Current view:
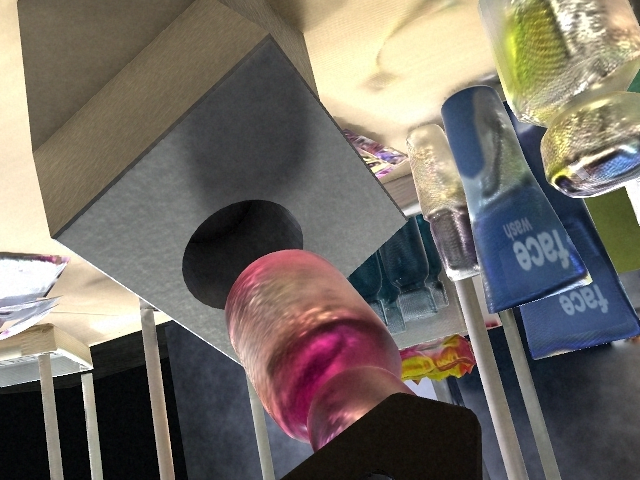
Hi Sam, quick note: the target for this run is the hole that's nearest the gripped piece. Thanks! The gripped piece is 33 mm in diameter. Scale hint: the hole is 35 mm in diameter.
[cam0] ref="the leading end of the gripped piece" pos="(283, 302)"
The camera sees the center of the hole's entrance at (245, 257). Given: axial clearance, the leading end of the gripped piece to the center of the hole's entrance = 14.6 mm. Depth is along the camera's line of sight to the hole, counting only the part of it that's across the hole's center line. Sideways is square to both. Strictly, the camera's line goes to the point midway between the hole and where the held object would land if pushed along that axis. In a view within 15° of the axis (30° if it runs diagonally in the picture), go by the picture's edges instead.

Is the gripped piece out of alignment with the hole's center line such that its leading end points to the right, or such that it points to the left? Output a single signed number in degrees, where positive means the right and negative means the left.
+1
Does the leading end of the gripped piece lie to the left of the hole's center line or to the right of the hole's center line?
right
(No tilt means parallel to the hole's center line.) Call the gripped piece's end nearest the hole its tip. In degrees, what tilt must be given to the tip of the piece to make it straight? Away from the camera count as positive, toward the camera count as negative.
-14°
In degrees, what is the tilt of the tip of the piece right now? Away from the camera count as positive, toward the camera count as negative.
+14°
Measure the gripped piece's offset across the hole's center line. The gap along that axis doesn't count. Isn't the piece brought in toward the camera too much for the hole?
No
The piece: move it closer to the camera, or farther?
Closer
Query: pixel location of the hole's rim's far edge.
(272, 295)
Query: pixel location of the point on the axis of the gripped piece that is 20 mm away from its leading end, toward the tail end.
(306, 337)
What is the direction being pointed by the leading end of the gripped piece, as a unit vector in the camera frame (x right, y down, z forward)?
[-0.33, -0.32, 0.89]
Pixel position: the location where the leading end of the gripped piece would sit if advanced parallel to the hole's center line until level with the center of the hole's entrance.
(262, 273)
